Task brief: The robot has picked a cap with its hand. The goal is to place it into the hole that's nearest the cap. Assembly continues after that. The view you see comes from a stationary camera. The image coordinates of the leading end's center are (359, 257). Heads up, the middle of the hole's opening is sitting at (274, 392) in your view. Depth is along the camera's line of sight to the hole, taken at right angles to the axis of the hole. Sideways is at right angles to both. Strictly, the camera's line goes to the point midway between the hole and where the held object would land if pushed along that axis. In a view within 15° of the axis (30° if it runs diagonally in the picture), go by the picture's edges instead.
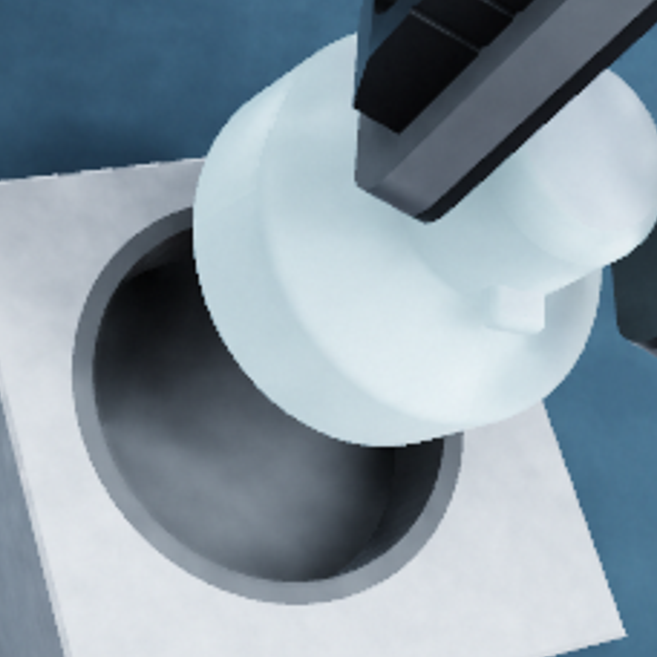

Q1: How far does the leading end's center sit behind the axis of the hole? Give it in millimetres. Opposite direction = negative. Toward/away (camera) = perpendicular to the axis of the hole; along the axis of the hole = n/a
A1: 10
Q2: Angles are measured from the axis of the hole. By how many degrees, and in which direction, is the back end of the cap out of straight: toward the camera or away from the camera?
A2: 2°, away from the camera
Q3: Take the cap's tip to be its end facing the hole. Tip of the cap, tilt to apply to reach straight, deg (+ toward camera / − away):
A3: -2°
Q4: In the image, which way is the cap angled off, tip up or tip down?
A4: Tip up
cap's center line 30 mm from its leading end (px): (548, 168)
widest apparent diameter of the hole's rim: 383 px
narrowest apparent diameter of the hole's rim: 327 px
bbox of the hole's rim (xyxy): [93, 219, 443, 582]
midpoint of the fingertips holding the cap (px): (571, 174)
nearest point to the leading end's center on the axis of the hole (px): (331, 350)
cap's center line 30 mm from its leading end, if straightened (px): (510, 131)
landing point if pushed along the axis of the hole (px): (302, 305)
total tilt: 9 degrees
